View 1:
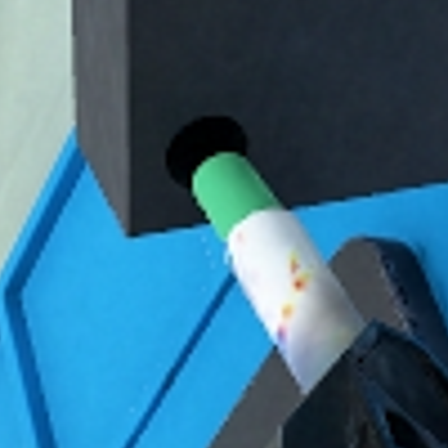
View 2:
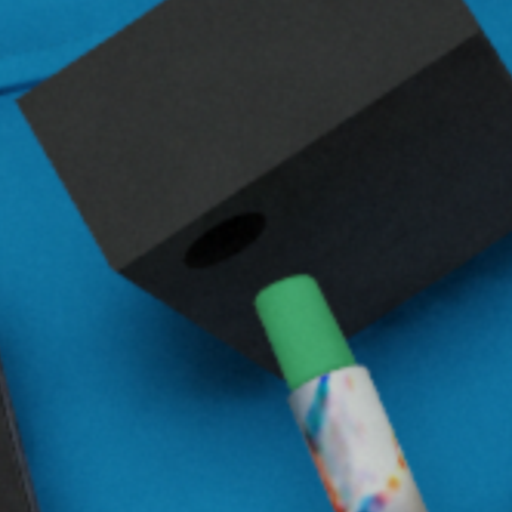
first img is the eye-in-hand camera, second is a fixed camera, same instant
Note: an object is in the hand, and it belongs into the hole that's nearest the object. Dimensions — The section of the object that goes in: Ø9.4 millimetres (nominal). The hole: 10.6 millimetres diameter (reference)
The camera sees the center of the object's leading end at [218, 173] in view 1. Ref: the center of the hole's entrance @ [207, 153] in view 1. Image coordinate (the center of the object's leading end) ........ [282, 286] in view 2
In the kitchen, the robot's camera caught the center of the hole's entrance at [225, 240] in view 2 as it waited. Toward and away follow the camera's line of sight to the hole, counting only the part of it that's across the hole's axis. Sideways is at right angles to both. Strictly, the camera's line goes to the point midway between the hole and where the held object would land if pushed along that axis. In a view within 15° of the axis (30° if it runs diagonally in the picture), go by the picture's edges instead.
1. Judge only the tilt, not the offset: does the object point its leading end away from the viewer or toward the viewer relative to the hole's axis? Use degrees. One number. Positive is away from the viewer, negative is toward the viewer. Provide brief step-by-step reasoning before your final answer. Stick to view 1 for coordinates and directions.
Leading end at [218, 173]
20 mm back along its center line: [289, 289]
If it were straight, that would be at [279, 270]
The difference has a component of 22.6 px away from the viewer
At about 6.79 px/mm, that's 22.6 / 6.79 = 3.3 mm
Its back end leans asin(3.3 / 20) = 9° that way, so its leading end points toward the viewer
Answer: -9
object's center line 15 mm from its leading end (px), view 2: [333, 408]
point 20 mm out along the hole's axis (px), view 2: [311, 385]
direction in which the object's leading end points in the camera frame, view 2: [-0.39, -0.90, 0.21]
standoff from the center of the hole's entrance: 9.1 mm
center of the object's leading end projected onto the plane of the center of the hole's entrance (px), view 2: [243, 221]
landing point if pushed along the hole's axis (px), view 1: [194, 133]
